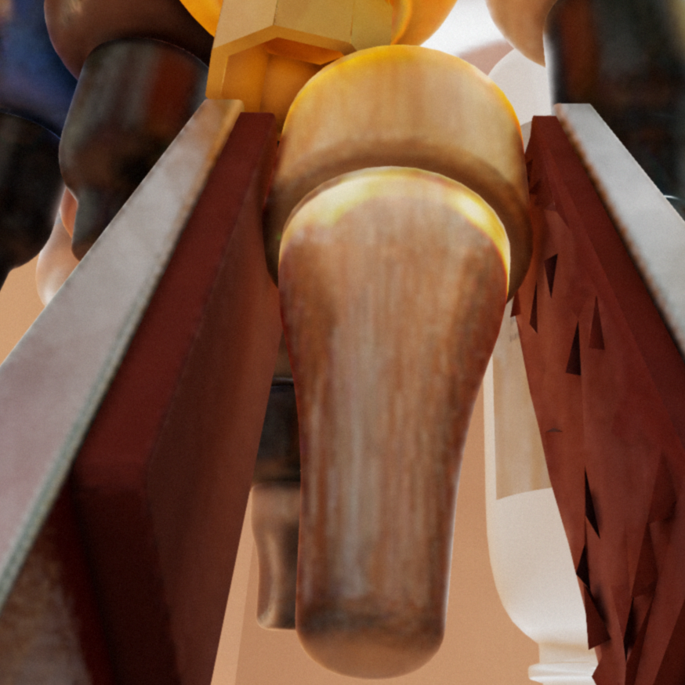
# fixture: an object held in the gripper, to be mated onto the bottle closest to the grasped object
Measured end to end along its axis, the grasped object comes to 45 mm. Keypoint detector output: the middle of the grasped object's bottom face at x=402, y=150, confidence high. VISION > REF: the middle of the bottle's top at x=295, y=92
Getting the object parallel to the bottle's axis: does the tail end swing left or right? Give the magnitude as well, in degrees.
right, 2 degrees

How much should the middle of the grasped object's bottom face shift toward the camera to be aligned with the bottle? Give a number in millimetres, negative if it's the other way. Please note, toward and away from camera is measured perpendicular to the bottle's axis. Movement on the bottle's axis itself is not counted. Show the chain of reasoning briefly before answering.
Leading end at x=402, y=150, bottle at x=295, y=92
Gap along the axis ≈ 4.9 mm
Pushed straight on, it lands at x=404, y=110
Its miss has a component of 7.0 px away from the camera
Scale that way ≈ 6.55 px/mm
Offset = 7.0 / 6.55 = 1.1 mm
Final answer: 1.1

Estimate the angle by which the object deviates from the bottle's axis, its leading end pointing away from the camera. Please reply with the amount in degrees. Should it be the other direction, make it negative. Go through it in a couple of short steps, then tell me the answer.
If it were straight, the object would be seen about 54° from end-on
It's seen about 35° from end-on
Its tail end leans 54 - 35 = 19° toward the camera, so its leading end points away from the camera
Final answer: 19

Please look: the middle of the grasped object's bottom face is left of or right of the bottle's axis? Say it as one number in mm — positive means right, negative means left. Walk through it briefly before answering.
Leading end at x=402, y=150, bottle at x=295, y=92
Gap along the axis ≈ 4.9 mm
Pushed straight on, it lands at x=404, y=110
Its miss has a component of 110.4 px right
Scale that way ≈ 10.27 px/mm
Offset = 110.4 / 10.27 = 10.7 mm
Final answer: 10.7
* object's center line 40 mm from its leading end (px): x=375, y=563
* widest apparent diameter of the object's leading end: 239 px
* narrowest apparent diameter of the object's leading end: 196 px
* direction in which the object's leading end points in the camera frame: [0.03, -0.61, 0.79]
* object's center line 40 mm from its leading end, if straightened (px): x=380, y=627
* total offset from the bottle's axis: 10.8 mm
